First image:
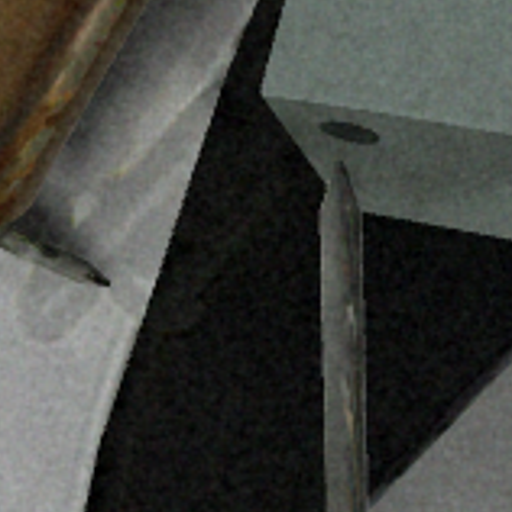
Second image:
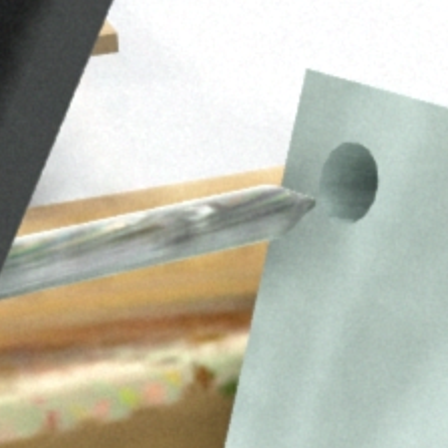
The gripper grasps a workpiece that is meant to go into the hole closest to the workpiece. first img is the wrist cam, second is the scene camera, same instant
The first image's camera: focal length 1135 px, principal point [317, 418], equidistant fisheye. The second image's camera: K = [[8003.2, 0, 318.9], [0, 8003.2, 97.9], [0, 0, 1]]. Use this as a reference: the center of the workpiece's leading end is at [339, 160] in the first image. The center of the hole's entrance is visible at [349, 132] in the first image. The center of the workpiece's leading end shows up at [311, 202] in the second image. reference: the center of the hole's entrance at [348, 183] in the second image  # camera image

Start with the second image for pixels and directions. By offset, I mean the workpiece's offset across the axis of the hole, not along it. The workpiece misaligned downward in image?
Yes
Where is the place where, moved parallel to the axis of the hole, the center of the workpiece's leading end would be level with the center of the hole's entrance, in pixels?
[335, 206]
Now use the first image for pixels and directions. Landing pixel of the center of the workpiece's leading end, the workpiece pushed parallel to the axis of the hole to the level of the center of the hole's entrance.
[344, 137]
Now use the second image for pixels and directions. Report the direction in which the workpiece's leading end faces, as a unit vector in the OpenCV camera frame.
[0.58, -0.11, 0.81]
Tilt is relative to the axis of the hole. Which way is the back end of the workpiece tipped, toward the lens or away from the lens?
Toward the lens
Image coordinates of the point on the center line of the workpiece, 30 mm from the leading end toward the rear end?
[65, 256]
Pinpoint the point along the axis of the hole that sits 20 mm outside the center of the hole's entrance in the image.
[150, 155]
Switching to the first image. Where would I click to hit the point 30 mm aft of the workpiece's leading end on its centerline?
[346, 466]
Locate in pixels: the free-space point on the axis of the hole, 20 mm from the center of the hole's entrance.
[300, 331]
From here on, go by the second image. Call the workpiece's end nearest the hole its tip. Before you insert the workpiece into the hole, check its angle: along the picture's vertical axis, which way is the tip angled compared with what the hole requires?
Up
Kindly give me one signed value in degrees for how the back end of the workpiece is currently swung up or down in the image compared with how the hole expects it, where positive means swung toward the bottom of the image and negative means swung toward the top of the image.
+12°
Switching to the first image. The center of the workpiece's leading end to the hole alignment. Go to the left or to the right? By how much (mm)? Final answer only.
right, 0.3 mm
